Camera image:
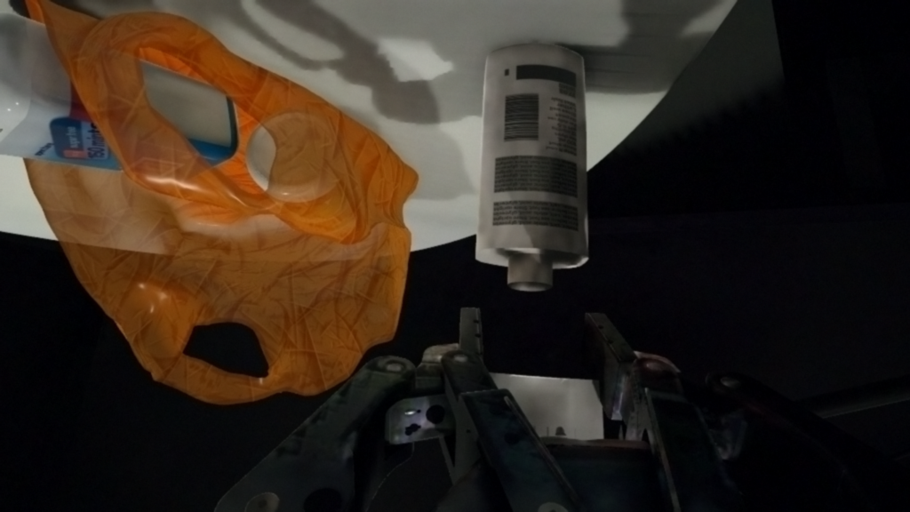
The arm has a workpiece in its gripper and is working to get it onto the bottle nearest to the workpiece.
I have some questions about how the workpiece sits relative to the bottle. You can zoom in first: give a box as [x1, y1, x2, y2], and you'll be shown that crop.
[430, 220, 670, 460]
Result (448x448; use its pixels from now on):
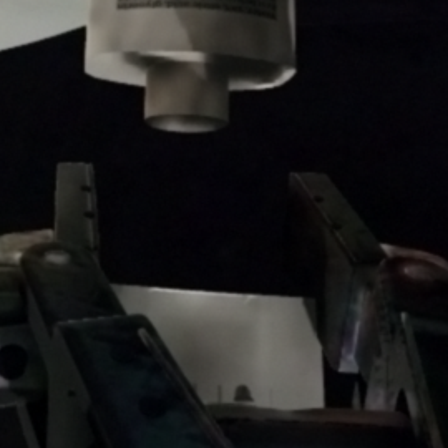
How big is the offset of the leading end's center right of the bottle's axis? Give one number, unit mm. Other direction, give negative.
2.1
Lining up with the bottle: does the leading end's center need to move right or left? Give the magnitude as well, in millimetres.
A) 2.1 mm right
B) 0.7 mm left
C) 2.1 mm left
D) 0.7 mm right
C
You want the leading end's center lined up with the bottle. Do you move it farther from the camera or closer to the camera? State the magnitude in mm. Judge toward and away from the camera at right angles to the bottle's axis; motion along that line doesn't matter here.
9.4 mm farther
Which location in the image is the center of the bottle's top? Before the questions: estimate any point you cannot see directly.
(186, 123)
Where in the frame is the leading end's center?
(194, 289)
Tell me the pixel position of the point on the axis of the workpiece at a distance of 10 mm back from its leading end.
(193, 344)
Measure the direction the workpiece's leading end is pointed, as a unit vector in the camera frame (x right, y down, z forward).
[0.07, -0.96, 0.27]
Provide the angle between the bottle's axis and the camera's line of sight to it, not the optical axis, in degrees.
78
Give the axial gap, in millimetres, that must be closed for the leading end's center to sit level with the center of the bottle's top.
34.9 mm
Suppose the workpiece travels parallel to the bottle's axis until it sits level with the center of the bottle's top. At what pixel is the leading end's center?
(196, 114)
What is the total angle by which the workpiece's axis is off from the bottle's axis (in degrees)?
0
